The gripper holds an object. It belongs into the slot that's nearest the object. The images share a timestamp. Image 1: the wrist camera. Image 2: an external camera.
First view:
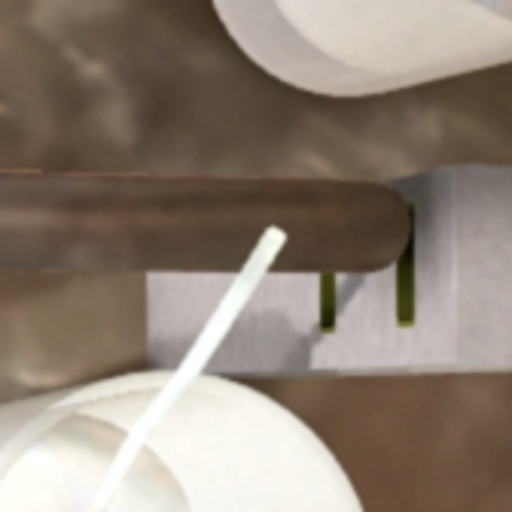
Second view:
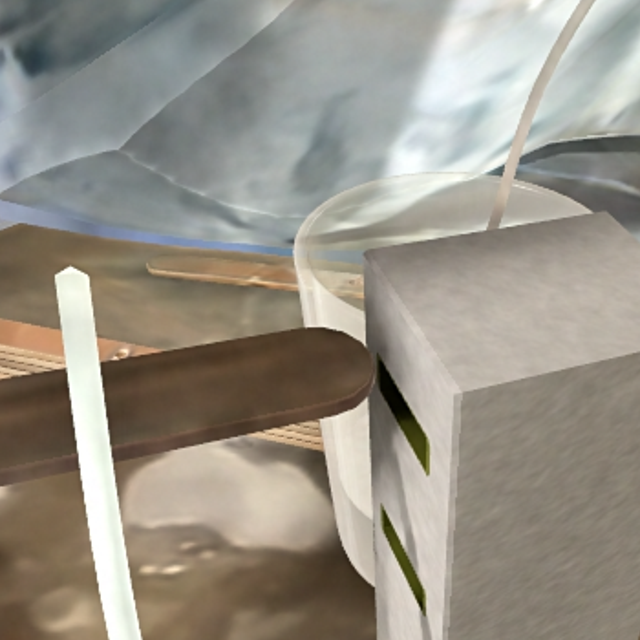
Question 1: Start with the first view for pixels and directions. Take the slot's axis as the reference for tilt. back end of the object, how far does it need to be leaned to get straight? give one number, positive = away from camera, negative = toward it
+2°

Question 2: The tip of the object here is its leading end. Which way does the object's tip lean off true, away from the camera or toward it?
Away

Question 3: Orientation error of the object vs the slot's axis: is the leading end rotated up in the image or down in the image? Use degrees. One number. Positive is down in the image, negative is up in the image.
0

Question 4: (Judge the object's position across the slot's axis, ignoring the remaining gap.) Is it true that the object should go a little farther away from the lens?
Yes

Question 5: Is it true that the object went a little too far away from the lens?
No

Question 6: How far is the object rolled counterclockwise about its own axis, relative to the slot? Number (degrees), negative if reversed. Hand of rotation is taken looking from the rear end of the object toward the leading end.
-7

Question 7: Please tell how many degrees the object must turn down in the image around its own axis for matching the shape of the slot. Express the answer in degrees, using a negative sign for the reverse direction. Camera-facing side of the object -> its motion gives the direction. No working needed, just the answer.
-7
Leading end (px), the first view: (408, 227)
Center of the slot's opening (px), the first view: (405, 265)
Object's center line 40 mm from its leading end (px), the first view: (86, 220)
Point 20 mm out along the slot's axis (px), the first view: (249, 262)
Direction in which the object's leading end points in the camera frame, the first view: [0.93, 0.00, 0.36]
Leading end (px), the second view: (372, 360)
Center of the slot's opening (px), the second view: (401, 412)
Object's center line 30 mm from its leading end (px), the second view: (30, 424)
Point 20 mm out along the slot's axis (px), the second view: (189, 461)
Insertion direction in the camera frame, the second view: [0.91, -0.24, 0.35]
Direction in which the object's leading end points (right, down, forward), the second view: [0.90, -0.23, 0.38]
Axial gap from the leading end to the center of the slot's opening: 1.4 mm
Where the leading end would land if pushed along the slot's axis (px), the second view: (386, 357)
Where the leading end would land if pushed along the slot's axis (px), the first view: (419, 227)
